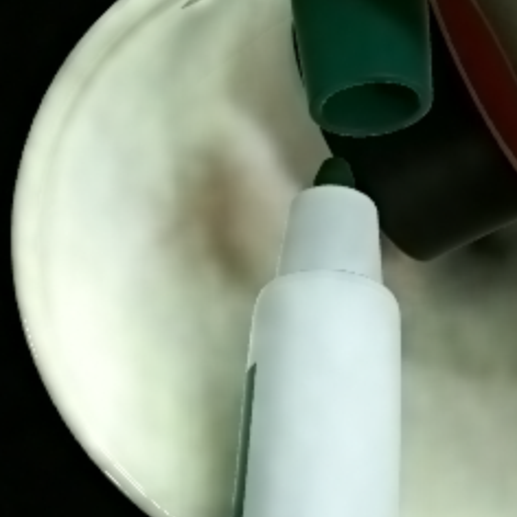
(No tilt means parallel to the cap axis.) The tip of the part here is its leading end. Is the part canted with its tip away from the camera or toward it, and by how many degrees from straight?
Tip away from the camera, 9°
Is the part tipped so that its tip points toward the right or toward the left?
Its tip points toward the right.
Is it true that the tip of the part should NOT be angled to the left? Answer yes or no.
no
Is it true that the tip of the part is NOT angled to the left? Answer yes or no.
yes
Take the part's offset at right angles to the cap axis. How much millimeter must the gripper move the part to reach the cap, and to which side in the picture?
5 mm to the right
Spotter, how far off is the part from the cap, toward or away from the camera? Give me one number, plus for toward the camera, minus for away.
+4 mm
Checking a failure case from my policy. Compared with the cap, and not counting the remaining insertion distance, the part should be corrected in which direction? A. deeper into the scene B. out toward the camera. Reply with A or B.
A
